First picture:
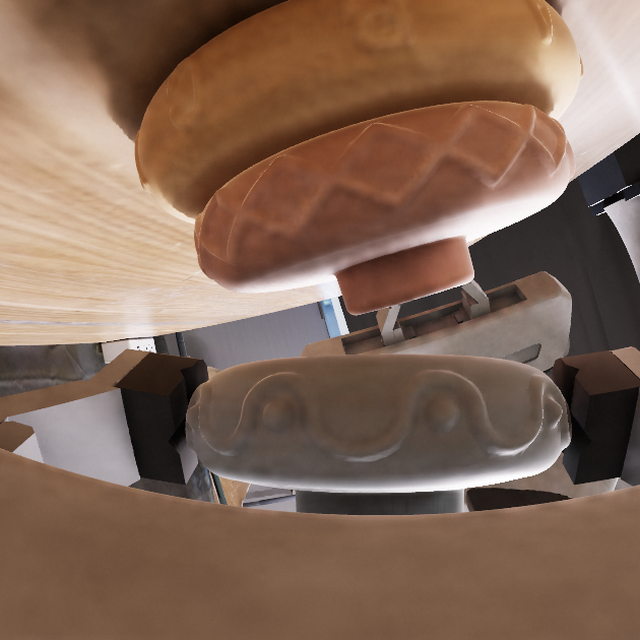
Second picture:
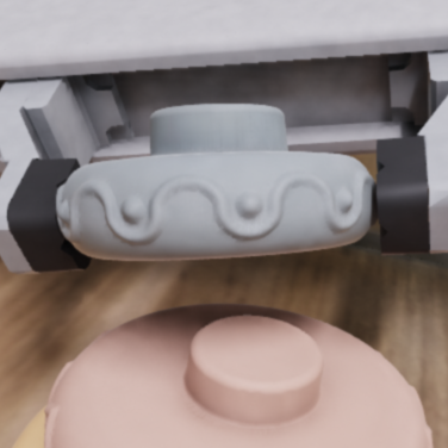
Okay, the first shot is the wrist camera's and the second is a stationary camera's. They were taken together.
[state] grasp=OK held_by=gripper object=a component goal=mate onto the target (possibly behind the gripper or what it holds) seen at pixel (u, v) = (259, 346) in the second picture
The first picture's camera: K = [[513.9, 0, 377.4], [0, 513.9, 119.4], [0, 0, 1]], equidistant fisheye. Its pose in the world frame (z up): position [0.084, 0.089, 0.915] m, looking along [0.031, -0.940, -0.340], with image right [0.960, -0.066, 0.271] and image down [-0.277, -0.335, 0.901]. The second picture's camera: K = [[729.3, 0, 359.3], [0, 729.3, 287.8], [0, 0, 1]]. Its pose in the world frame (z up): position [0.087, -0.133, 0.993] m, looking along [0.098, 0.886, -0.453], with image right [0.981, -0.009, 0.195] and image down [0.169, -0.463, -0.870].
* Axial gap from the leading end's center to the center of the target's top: 13 mm
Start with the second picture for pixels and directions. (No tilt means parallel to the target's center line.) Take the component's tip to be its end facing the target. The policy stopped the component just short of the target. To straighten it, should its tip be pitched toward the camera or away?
Its tip should be pitched away from the camera.
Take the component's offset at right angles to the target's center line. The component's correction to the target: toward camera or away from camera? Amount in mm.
Toward camera, 14 mm.
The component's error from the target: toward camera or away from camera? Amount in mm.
Away from camera, 14 mm.
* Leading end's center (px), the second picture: (226, 248)
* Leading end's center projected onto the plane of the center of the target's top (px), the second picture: (219, 304)
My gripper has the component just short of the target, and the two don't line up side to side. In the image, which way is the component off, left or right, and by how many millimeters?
Left, 9 mm
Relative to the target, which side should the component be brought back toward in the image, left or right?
Right
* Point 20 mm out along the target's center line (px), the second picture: (273, 254)
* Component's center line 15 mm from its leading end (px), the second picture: (221, 172)
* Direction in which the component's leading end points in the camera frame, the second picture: [0.04, 0.99, 0.13]
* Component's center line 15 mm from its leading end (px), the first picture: (379, 473)
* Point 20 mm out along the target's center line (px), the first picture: (441, 394)
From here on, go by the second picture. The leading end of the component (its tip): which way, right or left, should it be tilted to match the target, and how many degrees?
Left, 12°
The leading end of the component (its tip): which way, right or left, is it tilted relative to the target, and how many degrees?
Right, 12°
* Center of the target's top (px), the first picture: (413, 299)
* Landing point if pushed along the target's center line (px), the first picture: (357, 315)
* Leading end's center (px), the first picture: (378, 387)
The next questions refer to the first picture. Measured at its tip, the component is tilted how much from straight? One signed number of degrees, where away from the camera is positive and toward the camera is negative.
+20°
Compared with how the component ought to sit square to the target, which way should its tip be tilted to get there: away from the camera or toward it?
Toward it
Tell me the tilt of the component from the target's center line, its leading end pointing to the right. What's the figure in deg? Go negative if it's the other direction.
+14
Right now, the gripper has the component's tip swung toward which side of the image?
Right
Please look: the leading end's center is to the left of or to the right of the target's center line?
Left
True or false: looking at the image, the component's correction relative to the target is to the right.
True
